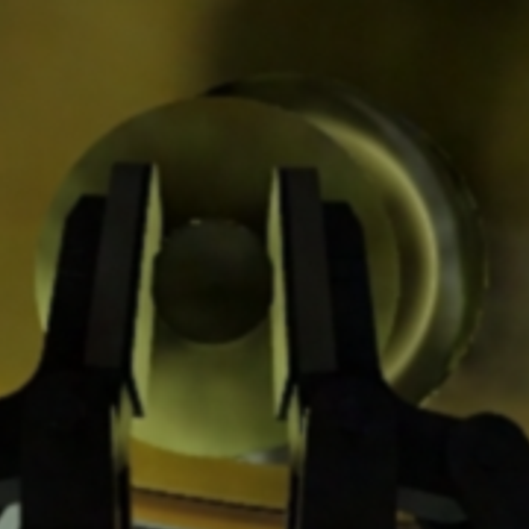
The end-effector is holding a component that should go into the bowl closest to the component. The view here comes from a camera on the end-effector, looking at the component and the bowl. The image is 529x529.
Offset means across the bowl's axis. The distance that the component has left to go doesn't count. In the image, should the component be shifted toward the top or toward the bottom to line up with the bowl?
Toward the top
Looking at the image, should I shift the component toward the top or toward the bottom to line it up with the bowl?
Shift it toward the top of the image.
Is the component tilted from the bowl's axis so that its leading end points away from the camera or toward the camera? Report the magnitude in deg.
Away, 22°
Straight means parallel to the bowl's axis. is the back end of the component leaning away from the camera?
no
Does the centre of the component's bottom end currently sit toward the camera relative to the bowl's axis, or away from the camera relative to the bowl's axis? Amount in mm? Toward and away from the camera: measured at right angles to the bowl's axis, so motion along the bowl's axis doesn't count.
Away, 3.7 mm
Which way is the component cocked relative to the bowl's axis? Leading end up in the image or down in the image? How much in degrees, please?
Up, 1°
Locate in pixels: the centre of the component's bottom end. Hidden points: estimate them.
[216, 277]
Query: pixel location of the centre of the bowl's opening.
[264, 270]
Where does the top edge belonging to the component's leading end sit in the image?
[208, 97]
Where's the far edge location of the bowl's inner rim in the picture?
[102, 276]
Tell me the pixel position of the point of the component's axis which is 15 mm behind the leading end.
[214, 279]
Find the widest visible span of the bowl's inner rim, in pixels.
365 px
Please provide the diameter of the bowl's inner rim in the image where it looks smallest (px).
344 px
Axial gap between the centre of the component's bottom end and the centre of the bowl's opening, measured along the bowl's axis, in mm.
18.2 mm
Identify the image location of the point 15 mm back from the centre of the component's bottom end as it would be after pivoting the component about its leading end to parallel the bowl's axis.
[183, 279]
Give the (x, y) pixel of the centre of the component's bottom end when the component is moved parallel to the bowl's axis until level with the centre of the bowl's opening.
[248, 275]
